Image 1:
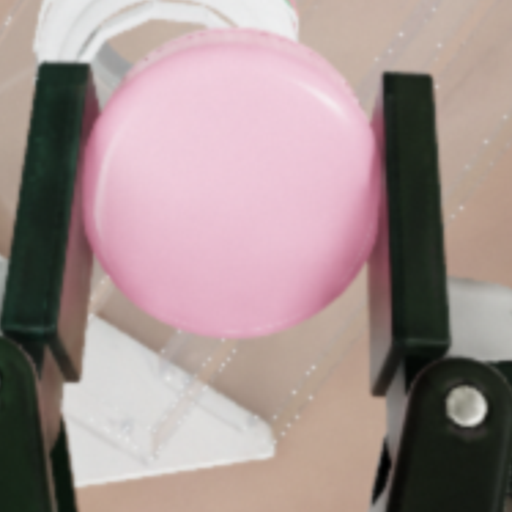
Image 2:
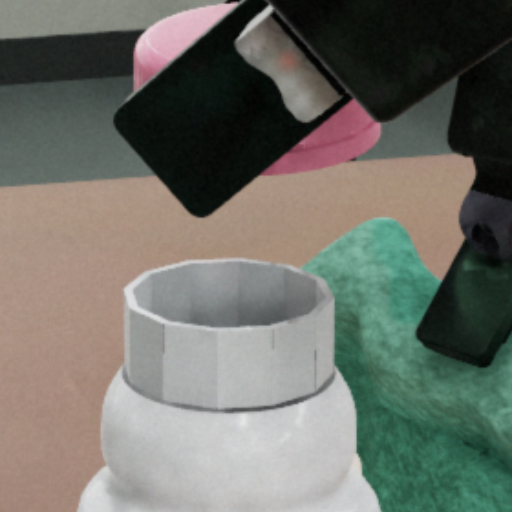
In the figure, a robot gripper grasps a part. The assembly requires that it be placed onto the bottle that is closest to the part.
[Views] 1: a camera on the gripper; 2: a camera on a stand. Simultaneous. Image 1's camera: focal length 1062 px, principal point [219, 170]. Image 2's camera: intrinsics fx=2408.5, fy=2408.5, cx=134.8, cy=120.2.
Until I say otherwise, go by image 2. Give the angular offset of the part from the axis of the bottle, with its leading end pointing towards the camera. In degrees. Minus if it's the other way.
-4
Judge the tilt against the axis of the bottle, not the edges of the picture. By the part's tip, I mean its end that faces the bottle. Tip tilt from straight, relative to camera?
4° away from the camera.
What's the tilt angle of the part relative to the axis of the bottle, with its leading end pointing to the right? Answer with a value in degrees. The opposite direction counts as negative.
1
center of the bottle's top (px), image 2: [228, 293]
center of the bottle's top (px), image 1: [168, 114]
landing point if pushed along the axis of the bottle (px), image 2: [257, 276]
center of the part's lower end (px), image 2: [257, 130]
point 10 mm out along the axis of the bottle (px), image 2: [228, 235]
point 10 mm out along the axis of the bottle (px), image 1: [168, 127]
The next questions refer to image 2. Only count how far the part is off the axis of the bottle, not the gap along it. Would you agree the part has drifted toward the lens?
No
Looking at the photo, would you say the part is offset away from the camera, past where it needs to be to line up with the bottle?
Yes
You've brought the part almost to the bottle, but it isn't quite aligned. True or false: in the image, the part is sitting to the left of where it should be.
False
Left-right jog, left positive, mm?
4.7 mm
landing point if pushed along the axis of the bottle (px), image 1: [224, 128]
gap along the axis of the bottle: 0.0254 m
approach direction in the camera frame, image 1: [-0.05, -0.26, 0.97]
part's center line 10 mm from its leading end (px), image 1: [231, 187]
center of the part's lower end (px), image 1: [233, 168]
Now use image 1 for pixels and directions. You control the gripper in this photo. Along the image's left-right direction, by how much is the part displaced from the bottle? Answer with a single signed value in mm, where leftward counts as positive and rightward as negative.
-9.2 mm
